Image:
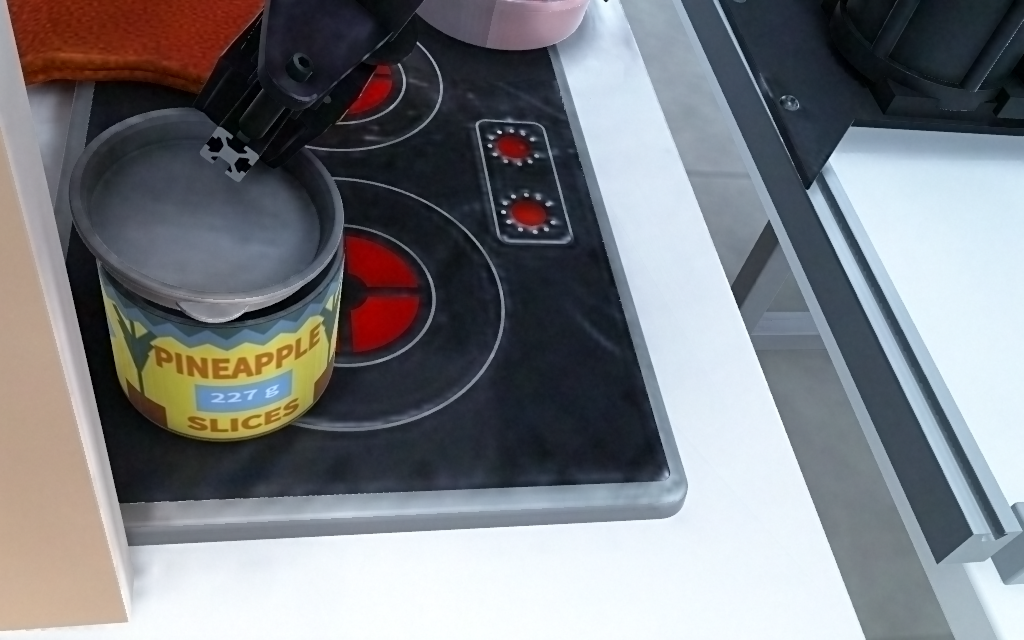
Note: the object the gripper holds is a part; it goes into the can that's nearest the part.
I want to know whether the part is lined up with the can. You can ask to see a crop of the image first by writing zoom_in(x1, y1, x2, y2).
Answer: zoom_in(0, 0, 480, 480)
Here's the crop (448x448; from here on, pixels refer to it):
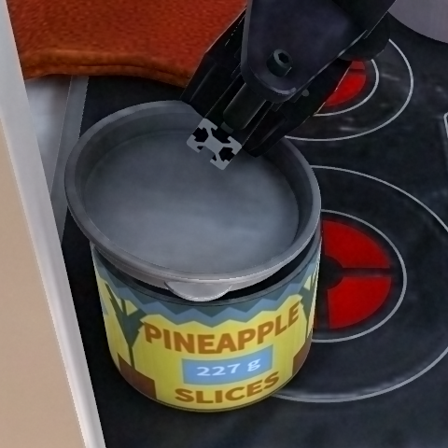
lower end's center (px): (195, 208)
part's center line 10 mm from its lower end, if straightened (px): (194, 182)
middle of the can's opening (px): (209, 218)
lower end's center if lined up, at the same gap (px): (208, 200)
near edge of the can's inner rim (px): (213, 301)

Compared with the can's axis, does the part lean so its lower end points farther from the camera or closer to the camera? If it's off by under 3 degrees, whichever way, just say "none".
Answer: none
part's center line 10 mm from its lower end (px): (198, 183)
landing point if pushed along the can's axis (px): (196, 227)

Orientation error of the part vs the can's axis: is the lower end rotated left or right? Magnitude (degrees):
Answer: 7 degrees left

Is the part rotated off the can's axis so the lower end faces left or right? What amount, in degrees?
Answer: 7 degrees left

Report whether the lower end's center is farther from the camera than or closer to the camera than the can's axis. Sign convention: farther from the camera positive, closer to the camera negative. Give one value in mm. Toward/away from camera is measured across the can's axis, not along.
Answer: -3.2
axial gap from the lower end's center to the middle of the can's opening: 7.2 mm
